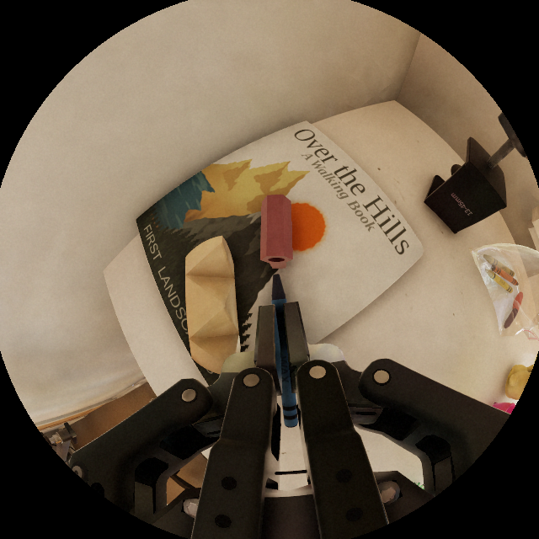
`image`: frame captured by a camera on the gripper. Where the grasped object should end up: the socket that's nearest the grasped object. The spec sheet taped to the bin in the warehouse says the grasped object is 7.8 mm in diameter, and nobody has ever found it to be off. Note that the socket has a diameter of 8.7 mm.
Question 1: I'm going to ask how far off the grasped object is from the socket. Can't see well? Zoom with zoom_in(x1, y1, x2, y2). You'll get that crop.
zoom_in(200, 240, 300, 340)
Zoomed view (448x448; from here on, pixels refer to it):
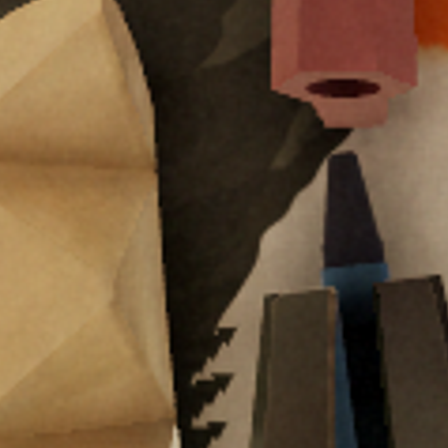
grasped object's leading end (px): [342, 153]
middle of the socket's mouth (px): [343, 88]
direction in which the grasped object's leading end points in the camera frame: [-0.10, -0.98, 0.19]
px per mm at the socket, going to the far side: 2.2
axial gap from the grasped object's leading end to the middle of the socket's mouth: 7 mm
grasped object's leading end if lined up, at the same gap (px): [343, 151]
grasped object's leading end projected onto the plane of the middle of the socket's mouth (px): [342, 92]

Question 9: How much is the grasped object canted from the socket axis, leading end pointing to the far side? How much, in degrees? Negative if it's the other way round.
-1

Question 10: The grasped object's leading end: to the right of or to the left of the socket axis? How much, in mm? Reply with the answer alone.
0 mm

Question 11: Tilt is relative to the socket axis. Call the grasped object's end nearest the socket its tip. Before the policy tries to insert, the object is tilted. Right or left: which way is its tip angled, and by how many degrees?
Left, 6 degrees
